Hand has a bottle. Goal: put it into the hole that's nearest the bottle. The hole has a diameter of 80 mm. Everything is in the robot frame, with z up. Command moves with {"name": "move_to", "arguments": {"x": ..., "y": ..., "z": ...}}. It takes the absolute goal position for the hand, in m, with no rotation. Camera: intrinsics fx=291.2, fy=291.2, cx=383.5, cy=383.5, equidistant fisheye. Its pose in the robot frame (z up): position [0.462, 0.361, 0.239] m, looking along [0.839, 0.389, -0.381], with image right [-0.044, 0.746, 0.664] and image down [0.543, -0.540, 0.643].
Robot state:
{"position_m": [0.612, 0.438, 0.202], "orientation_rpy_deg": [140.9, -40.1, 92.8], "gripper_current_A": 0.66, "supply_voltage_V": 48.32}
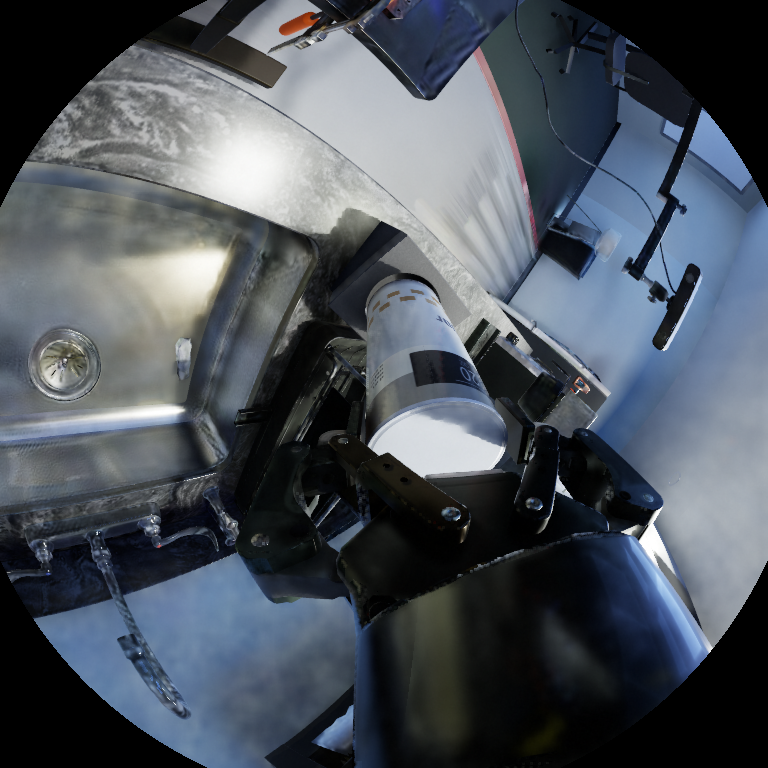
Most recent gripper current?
0.66 A
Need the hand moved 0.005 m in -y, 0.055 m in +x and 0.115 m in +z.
{"name": "move_to", "arguments": {"x": 0.667, "y": 0.433, "z": 0.317}}
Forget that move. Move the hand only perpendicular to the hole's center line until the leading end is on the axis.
{"name": "move_to", "arguments": {"x": 0.612, "y": 0.439, "z": 0.203}}
